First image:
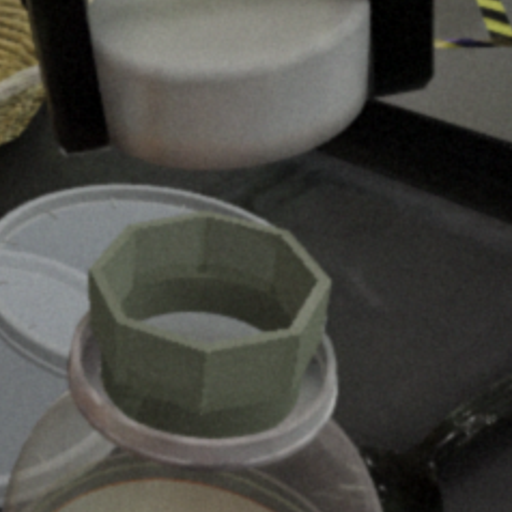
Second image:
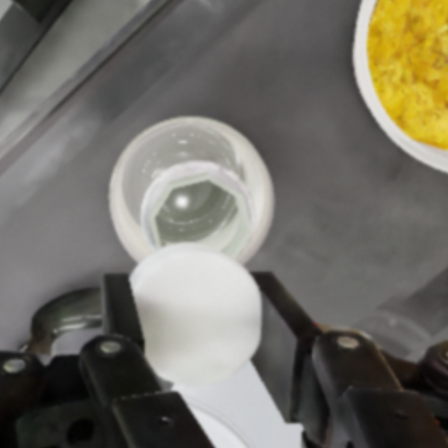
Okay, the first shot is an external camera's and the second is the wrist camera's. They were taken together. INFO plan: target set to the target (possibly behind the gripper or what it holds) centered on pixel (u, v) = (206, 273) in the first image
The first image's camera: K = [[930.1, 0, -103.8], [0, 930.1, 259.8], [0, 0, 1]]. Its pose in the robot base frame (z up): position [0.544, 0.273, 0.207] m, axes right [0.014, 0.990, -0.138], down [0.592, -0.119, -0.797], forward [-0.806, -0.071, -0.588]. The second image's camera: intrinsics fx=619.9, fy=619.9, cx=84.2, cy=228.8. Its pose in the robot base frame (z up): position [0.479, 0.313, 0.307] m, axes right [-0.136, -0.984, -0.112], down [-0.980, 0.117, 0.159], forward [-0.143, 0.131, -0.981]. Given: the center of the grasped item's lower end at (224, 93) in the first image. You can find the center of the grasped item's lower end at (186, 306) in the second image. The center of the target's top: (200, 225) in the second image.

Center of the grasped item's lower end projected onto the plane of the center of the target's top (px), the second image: (184, 291)
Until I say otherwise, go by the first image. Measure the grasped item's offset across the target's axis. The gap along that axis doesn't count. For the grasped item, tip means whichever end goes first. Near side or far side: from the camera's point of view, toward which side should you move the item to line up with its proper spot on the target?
Near side
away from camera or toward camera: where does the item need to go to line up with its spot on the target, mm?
toward camera, 19.8 mm
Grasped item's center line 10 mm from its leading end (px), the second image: (193, 314)
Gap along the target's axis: 15.2 mm
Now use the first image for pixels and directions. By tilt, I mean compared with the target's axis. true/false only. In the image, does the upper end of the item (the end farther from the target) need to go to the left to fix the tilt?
false
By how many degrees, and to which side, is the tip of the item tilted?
6° to the right
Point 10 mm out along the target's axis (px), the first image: (210, 208)
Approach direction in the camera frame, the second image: [0.11, -0.16, 0.98]
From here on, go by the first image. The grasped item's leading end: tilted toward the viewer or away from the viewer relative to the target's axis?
Away
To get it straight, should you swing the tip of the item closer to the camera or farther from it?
closer
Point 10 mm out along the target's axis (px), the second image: (202, 231)
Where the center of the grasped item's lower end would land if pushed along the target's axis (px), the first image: (216, 189)
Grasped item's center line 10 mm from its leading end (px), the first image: (220, 26)
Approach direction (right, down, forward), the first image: [0.14, 0.80, 0.59]
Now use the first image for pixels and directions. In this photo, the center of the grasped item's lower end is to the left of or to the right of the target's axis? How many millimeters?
Right, 0.5 mm
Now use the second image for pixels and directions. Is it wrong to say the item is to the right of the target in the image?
Yes
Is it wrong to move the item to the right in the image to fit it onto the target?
No
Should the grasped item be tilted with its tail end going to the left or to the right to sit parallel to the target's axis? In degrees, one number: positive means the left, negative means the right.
+7
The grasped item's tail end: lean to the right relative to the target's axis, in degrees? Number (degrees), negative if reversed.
+7
